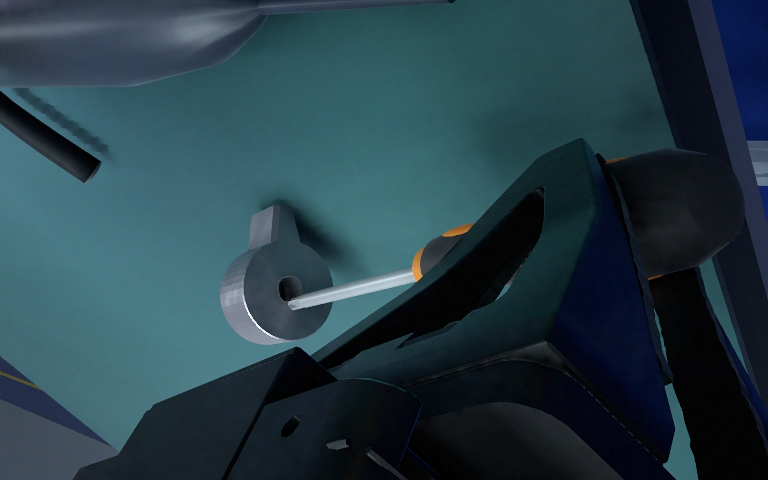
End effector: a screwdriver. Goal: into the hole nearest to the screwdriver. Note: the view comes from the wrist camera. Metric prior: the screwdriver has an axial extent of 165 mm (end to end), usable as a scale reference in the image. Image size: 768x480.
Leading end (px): [290, 304]
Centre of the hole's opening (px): [289, 289]
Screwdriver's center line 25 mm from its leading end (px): [326, 295]
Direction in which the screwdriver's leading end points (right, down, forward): [-0.53, 0.17, 0.83]
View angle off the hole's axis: 28°
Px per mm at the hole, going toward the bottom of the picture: 3.1
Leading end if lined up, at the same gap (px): [290, 289]
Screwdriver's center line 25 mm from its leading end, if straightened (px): [327, 295]
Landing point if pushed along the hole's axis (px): [289, 304]
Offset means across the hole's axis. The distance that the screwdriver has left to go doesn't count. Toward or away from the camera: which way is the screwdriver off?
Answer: Toward the camera
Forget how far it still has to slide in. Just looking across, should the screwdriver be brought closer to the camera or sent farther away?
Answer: farther away
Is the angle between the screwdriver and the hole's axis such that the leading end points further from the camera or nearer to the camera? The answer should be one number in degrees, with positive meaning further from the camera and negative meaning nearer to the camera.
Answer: 1
